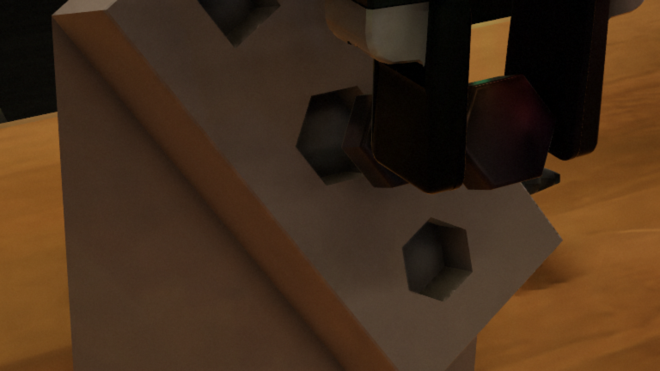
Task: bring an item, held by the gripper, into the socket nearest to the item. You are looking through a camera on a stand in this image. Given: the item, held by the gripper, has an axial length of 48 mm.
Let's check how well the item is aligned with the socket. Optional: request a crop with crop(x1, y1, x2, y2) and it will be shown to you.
crop(240, 0, 590, 350)
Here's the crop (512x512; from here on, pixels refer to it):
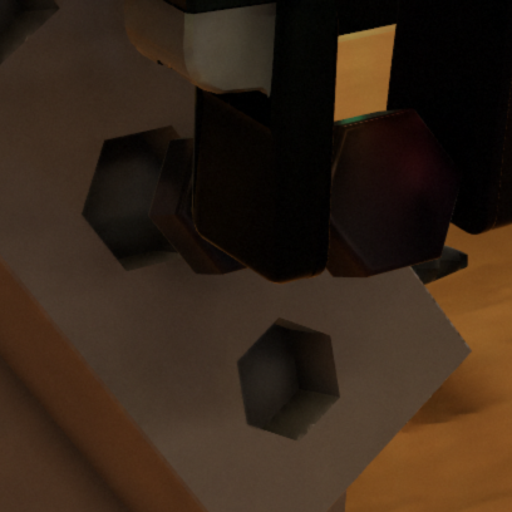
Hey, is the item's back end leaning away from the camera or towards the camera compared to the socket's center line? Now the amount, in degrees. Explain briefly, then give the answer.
Leading end at (211, 199)
30 mm back along its center line: (319, 195)
If it were straight, that would be at (322, 207)
The difference has a component of 4.2 px towards the camera
At about 6.28 px/mm, that's 4.2 / 6.28 = 0.7 mm
Its back end leans asin(0.7 / 30) = 1° that way, so its leading end points away from the camera
Answer: towards, 1 degree
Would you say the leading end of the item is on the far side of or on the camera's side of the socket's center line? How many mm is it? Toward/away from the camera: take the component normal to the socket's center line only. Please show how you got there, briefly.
Leading end at (211, 199), socket at (149, 198)
Gap along the axis ≈ 18.2 mm
Pushed straight in, it lands at (152, 195)
Its miss has a component of 3.5 px away from the camera
Scale that way ≈ 5.76 px/mm
Offset = 3.5 / 5.76 = 0.6 mm
Answer: far side, 0.6 mm
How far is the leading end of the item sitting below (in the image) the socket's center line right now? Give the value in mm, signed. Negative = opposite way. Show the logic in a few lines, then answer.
Leading end at (211, 199), socket at (149, 198)
Gap along the axis ≈ 18.2 mm
Pushed straight in, it lands at (152, 195)
Its miss has a component of 3.1 px up in the image
Scale that way ≈ 6.54 px/mm
Offset = 3.1 / 6.54 = 0.5 mm
Answer: -0.5
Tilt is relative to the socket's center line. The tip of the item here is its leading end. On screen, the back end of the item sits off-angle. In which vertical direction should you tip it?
Down
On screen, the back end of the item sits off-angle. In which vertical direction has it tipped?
Up
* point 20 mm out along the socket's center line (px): (214, 202)
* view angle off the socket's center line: 28 degrees
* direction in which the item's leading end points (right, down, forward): [-0.45, -0.01, 0.89]
